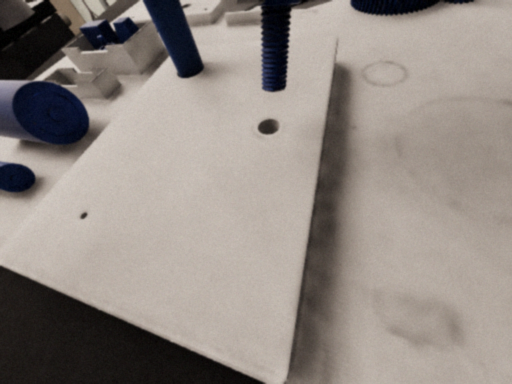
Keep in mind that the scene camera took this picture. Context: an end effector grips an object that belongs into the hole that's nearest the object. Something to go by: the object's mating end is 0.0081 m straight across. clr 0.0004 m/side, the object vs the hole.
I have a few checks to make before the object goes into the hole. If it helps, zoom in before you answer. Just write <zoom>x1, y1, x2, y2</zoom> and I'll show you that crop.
<zoom>200, 0, 390, 190</zoom>
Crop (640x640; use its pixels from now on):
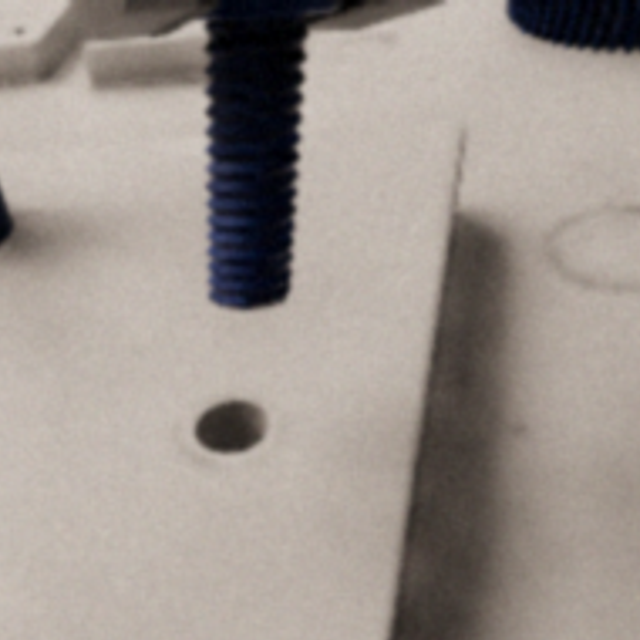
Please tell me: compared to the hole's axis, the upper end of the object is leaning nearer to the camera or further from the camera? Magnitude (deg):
Further, 13 degrees
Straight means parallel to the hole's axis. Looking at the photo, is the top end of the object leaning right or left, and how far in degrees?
Right, 7°
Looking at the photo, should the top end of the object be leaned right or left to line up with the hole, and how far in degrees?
Left, 7°
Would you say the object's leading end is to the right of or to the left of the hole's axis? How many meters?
Right, 0.0033 m
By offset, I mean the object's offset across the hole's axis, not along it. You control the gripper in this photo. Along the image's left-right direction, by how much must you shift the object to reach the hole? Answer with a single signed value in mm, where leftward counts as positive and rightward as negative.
+3.3 mm
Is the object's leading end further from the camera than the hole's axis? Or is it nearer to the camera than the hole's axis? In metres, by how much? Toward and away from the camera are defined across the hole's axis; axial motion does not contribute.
Nearer, 0.0009 m
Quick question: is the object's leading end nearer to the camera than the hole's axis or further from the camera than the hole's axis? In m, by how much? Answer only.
Nearer, 0.0009 m
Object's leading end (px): (248, 296)
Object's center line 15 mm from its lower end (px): (254, 99)
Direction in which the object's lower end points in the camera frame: [0.04, 0.68, 0.73]
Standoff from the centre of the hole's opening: 0.0164 m
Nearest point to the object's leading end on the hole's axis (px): (215, 297)
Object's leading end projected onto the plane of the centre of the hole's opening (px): (259, 426)
